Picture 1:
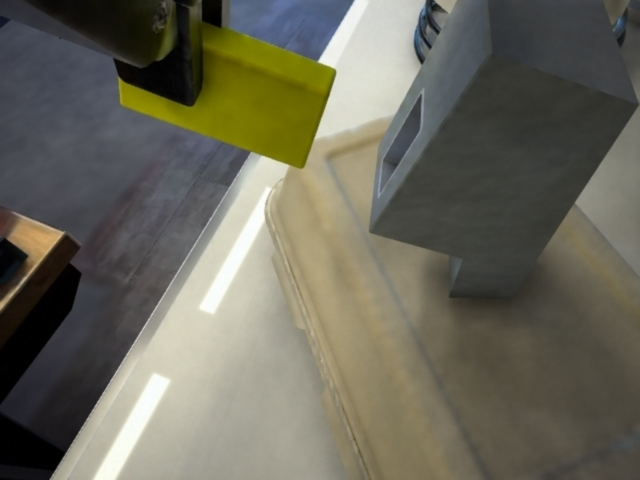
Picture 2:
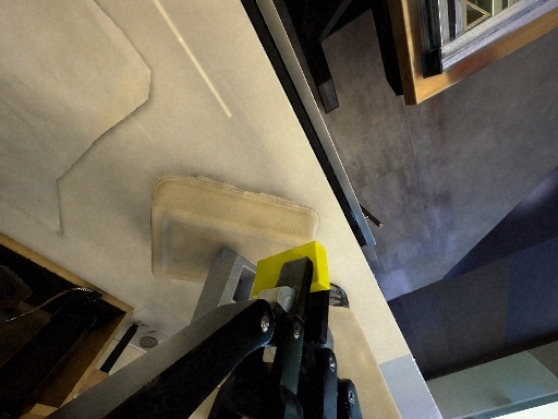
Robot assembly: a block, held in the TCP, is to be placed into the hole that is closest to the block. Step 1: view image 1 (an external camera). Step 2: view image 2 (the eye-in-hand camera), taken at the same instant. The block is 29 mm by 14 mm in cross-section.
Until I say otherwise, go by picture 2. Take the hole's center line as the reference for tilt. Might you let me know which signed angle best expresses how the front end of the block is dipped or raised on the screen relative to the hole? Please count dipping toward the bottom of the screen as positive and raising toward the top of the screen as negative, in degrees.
-3°

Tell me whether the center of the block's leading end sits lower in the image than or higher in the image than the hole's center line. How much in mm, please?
lower, 0.3 mm

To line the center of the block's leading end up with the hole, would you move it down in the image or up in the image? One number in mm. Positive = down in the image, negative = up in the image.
-0.3

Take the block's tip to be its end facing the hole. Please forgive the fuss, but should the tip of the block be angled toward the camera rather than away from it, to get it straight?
No

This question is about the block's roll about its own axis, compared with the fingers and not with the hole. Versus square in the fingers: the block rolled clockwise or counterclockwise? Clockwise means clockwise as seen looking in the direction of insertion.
counterclockwise

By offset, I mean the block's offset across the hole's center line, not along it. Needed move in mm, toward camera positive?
-4.2 mm

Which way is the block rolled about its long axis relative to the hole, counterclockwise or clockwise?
counterclockwise

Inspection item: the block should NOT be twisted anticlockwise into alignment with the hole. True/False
True

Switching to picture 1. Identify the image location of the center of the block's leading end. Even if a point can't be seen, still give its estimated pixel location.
(319, 122)

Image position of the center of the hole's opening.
(399, 146)

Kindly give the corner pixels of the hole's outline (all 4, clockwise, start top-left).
(421, 91), (420, 130), (379, 195), (382, 159)

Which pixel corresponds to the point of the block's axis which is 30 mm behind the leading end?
(223, 87)

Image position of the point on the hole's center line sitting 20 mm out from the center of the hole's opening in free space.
(339, 128)

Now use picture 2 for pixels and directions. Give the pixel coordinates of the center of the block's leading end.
(260, 280)

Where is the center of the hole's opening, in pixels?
(244, 285)

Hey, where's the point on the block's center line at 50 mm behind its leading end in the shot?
(312, 266)

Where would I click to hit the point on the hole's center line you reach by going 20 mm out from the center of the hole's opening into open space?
(258, 280)

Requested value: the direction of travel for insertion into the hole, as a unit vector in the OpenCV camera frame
[-0.71, 0.45, 0.55]

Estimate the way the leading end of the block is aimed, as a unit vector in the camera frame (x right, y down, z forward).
[-0.75, 0.40, 0.52]

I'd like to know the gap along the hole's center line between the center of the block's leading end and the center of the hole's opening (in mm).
26.5 mm

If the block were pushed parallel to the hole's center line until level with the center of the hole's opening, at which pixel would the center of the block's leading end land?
(241, 287)

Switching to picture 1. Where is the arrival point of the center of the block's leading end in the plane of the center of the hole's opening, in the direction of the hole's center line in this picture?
(402, 147)

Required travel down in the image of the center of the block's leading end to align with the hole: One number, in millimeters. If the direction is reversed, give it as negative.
-0.1
